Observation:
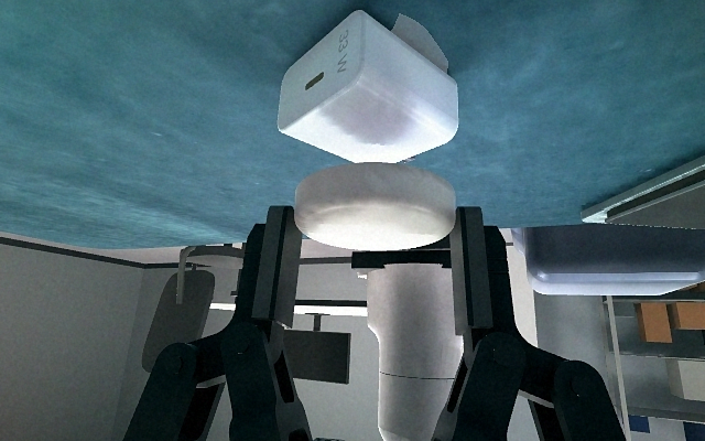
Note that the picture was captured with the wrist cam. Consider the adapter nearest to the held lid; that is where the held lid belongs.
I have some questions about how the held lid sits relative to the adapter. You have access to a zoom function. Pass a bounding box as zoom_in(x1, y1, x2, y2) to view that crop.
zoom_in(130, 0, 510, 380)
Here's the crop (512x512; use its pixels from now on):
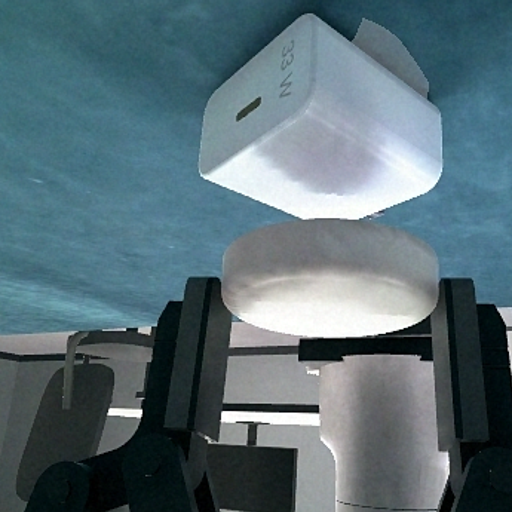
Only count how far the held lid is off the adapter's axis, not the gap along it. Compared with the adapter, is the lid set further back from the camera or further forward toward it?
Further forward
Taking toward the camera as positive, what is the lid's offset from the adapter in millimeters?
5 mm
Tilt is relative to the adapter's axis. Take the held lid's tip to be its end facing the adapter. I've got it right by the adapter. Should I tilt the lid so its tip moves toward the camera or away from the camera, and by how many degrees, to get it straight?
Tip toward the camera, 3.5°
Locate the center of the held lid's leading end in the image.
(329, 267)
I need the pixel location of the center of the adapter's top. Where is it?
(317, 185)
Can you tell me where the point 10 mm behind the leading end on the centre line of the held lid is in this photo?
(328, 303)
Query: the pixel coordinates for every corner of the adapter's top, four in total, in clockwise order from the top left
(199, 180), (301, 112), (436, 190), (328, 232)
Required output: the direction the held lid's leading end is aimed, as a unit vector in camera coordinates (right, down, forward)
[0.04, -0.94, 0.33]
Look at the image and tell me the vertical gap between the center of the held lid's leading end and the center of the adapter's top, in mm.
26
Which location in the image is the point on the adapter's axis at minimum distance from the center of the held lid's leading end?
(314, 272)
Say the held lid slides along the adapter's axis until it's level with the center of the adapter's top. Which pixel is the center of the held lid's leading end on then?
(332, 176)
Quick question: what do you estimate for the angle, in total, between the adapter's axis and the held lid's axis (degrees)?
3.6
